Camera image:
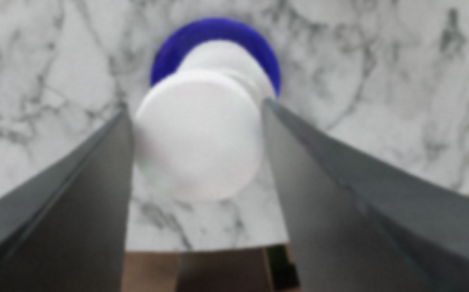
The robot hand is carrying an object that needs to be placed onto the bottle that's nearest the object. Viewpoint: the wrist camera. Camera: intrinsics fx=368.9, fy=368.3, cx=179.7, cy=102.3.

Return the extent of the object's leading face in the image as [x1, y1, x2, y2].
[137, 69, 259, 184]
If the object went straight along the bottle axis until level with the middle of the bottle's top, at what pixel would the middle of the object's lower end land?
[199, 117]
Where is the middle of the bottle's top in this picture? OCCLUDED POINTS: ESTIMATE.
[220, 121]
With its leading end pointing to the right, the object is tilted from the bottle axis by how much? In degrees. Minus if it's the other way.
-3.8
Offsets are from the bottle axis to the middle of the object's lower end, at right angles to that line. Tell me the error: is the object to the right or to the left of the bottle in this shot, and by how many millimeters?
To the left, 8.6 millimeters
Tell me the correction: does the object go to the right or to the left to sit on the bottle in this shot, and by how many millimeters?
To the right, 8.6 millimeters
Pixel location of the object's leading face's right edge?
[260, 131]
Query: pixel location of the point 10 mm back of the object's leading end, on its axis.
[198, 140]
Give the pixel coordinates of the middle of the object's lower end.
[198, 129]
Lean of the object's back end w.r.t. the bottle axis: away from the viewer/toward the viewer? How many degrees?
away, 3.6°
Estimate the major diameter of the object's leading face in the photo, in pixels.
123 px
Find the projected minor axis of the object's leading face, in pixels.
114 px
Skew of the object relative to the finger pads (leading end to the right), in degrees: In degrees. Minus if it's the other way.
-0.9
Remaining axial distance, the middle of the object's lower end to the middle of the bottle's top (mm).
Hard to tell from this far: probably 12 to 28 mm. A closer look would settle it.
